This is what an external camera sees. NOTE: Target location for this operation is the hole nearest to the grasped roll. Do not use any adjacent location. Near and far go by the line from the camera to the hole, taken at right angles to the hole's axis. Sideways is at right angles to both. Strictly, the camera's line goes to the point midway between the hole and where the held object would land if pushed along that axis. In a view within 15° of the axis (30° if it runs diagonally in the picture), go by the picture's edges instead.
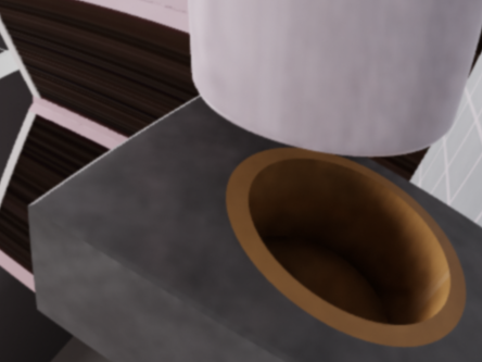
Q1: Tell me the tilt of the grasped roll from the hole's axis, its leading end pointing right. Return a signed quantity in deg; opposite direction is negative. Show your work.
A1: Leading end at x=325, y=84
10 mm back along its center line: x=331, y=30
If it were straight, that would be at x=345, y=32
The difference has a component of 12.2 px left
At about 6.12 px/mm, that's 12.2 / 6.12 = 2.0 mm
Its tail end leans asin(2.0 / 10) = 12° that way, so its leading end points right
Answer: 12

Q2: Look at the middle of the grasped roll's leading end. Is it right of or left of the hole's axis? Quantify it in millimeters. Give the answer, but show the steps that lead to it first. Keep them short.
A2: Leading end at x=325, y=84, hole at x=357, y=228
Gap along the axis ≈ 24.1 mm
Pushed straight in, it lands at x=280, y=189
Its miss has a component of 86.2 px left
Scale that way ≈ 4.95 px/mm
Offset = 86.2 / 4.95 = 17.4 mm
Answer: left, 17.4 mm

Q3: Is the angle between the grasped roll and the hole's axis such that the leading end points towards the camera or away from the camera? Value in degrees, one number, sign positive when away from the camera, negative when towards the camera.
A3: 10
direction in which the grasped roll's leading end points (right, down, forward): [0.06, 0.65, 0.76]
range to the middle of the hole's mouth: 8.9 cm
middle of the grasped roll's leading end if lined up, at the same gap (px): x=414, y=129
